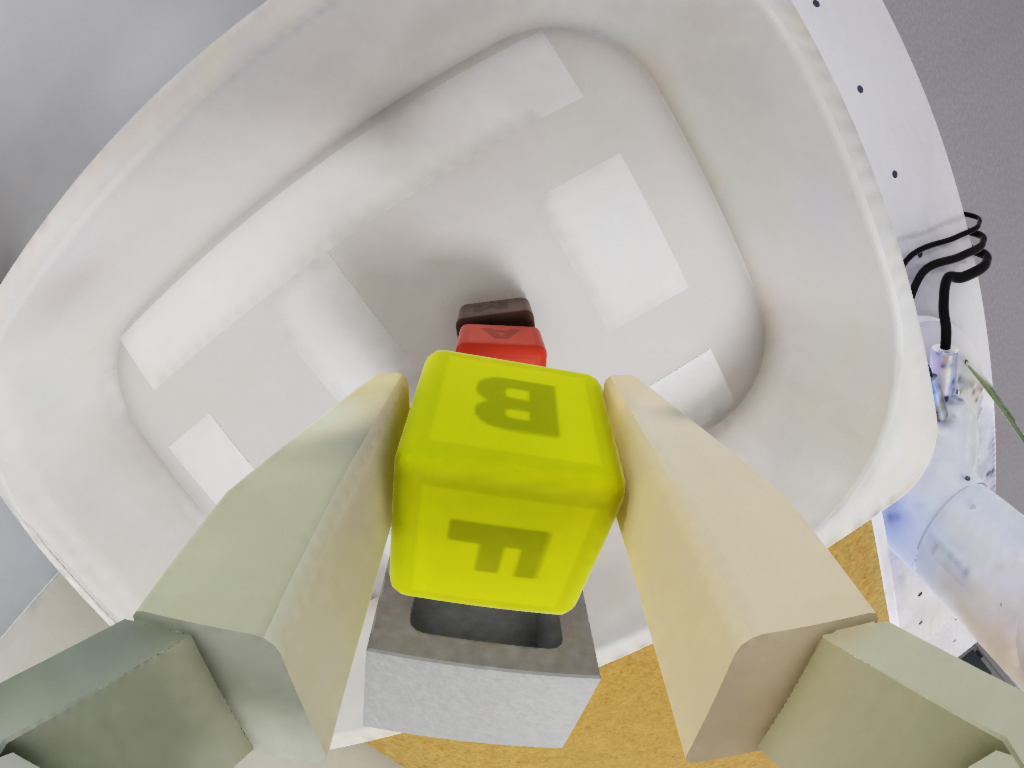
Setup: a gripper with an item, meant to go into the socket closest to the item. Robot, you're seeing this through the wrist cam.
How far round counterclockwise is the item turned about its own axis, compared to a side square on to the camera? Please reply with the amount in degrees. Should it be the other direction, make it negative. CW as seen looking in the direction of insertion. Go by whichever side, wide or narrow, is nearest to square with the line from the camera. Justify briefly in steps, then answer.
Across its leading end, its midline runs from [404, 531] to [564, 554]
Square to the camera, that would run from [406, 525] to [564, 561]
So it's rolled about 7° counterclockwise
Answer: 7

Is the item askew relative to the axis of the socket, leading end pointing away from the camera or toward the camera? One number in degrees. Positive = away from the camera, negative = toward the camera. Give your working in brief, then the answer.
If it were straight, the item would be seen about 53° from end-on
It's seen about 42° from end-on
Its back end leans 53 - 42 = 11° toward the camera, so its leading end points away from the camera
Answer: 11

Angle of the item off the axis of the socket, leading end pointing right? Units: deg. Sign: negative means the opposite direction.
0

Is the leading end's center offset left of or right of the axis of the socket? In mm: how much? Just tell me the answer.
left, 3.0 mm

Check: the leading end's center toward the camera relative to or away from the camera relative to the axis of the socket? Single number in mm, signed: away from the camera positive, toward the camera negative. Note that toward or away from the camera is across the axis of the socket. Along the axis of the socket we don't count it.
-17.3

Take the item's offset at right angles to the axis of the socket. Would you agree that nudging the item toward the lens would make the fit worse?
Yes

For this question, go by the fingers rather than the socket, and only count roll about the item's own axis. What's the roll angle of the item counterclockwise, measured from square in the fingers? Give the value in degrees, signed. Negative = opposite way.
-1

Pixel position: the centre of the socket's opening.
[487, 589]

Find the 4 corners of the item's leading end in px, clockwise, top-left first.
[417, 478], [560, 500], [569, 619], [390, 596]

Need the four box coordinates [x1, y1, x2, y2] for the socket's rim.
[407, 535, 564, 650]

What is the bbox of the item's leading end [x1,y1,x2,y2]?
[390, 478, 569, 619]

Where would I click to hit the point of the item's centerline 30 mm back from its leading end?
[512, 426]

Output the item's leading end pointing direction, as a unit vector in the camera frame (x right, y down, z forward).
[-0.18, 0.84, 0.51]

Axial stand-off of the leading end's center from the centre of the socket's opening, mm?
27.7 mm

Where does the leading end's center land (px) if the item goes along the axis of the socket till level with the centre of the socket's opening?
[463, 633]
